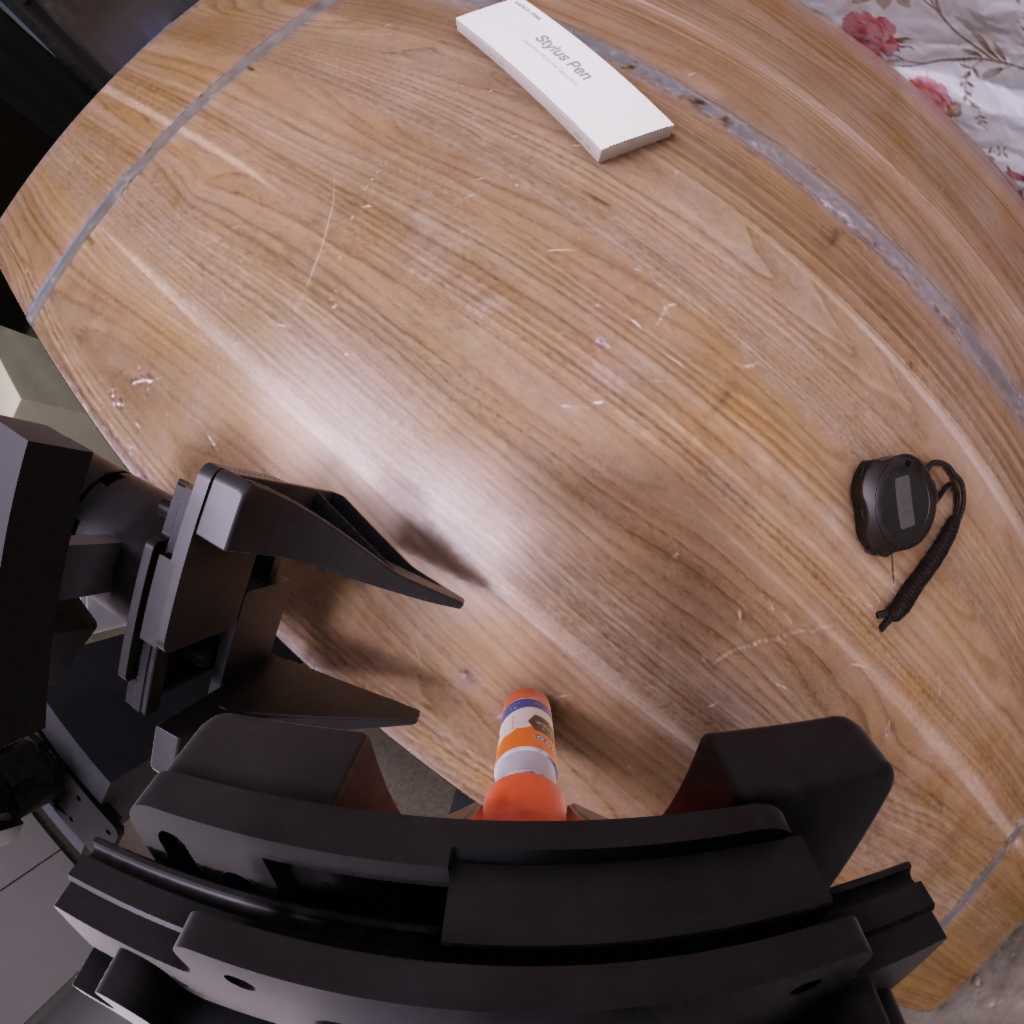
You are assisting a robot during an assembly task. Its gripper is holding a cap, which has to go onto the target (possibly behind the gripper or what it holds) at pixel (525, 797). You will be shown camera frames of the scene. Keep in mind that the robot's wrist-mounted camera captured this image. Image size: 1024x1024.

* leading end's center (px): [524, 806]
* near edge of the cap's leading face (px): [524, 771]
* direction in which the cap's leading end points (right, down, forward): [0.02, 0.03, 1.00]
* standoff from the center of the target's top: 24.3 mm
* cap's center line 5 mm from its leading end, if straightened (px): [523, 813]
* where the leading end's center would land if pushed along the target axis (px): [524, 773]
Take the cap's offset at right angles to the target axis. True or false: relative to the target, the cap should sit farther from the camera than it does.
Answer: True
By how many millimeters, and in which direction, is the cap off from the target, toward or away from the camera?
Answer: 11.0 mm toward the camera
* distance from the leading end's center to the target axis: 11.0 mm
